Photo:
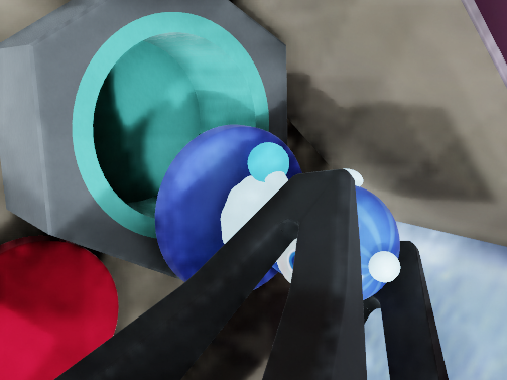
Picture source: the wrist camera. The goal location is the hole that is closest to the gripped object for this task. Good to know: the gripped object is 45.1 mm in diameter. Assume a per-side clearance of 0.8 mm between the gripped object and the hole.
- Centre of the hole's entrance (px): (182, 129)
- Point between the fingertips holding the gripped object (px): (357, 211)
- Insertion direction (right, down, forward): [-0.62, -0.15, 0.77]
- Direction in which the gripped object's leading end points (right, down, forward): [-0.61, -0.16, 0.77]
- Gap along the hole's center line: 2 mm
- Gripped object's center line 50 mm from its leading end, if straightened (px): (373, 251)
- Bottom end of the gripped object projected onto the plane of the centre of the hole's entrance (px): (224, 207)

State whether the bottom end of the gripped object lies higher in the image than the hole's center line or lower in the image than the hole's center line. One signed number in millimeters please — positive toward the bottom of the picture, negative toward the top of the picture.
18

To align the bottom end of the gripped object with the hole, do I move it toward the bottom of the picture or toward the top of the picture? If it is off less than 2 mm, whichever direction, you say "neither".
Up

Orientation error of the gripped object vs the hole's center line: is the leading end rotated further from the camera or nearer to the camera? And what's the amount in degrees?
0°

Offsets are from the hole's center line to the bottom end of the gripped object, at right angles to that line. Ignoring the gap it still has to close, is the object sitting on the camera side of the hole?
No

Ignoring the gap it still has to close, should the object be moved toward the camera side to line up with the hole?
Yes
